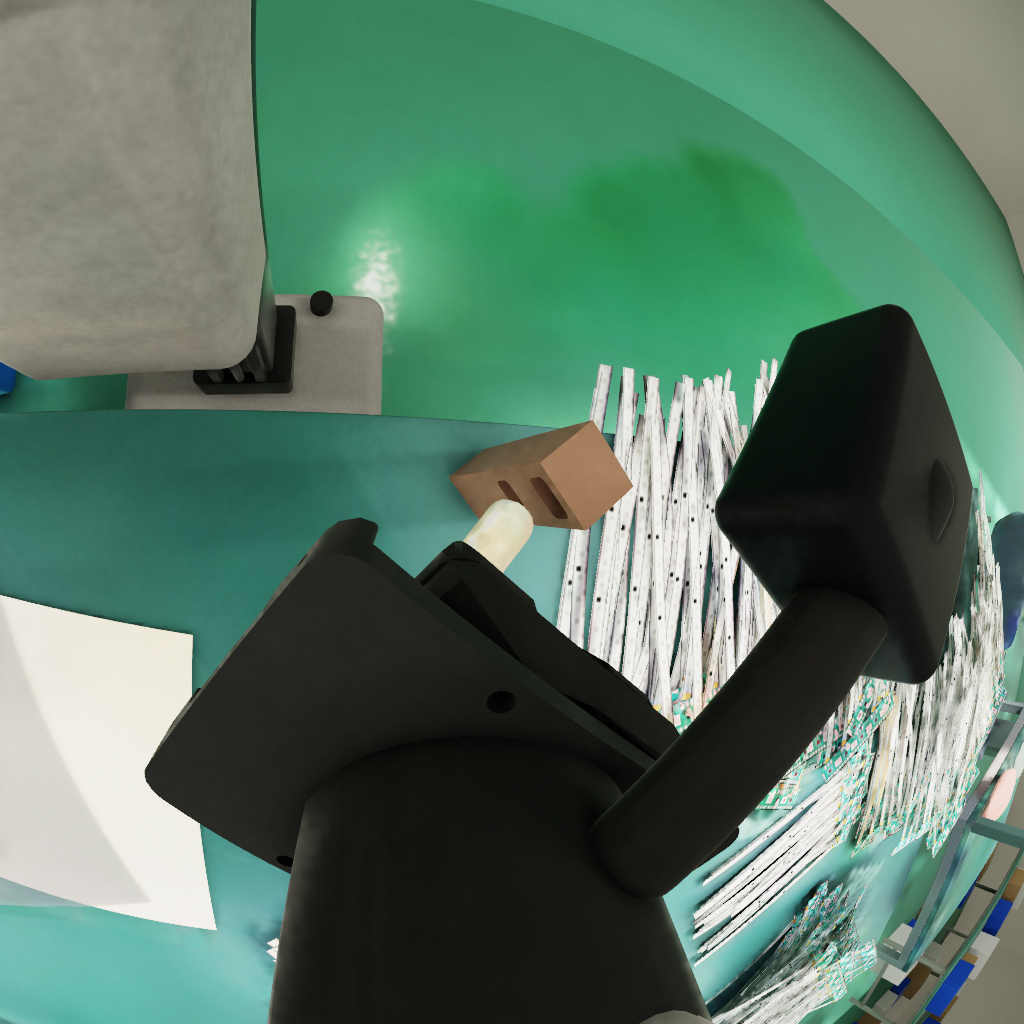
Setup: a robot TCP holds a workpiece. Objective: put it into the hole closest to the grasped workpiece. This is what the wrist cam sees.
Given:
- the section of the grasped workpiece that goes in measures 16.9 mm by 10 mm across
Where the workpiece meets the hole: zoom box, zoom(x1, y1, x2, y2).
zoom(430, 450, 590, 610)
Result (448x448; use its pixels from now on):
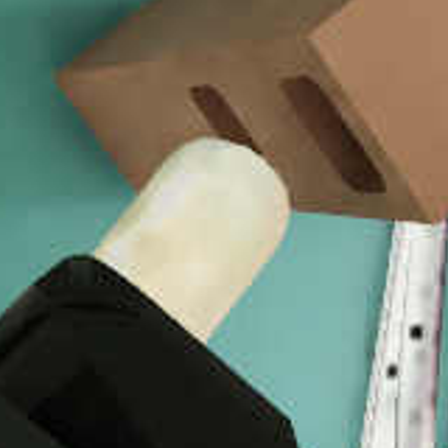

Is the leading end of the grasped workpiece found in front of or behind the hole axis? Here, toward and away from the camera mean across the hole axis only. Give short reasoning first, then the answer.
Leading end at (256, 161), hole at (332, 135)
Gap along the axis ≈ 11.4 mm
Pushed straight in, it lands at (321, 106)
Its miss has a component of 10.6 px toward the viewer
Scale that way ≈ 2.87 px/mm
Offset = 10.6 / 2.87 = 3.7 mm
Answer: in front

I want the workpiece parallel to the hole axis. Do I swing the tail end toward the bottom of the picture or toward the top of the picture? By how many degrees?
up, 11°

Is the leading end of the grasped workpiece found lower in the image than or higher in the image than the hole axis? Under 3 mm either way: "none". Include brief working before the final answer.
Leading end at (256, 161), hole at (332, 135)
Gap along the axis ≈ 11.4 mm
Pushed straight in, it lands at (321, 106)
Its miss has a component of 29.6 px toward the top of the picture
Scale that way ≈ 7.79 px/mm
Offset = 29.6 / 7.79 = 3.8 mm
Answer: higher

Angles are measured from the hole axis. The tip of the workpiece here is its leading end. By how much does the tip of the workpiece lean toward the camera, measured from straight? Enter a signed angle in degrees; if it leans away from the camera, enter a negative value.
3°

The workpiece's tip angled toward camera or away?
toward

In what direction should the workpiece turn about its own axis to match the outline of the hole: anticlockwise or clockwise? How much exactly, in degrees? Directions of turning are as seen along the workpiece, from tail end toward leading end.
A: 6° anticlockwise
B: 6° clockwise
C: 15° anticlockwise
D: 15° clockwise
C

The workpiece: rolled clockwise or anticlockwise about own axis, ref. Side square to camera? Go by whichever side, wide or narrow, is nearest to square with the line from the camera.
clockwise
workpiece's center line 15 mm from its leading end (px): (183, 254)
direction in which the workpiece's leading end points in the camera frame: [0.60, -0.76, 0.24]
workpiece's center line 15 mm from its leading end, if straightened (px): (166, 236)
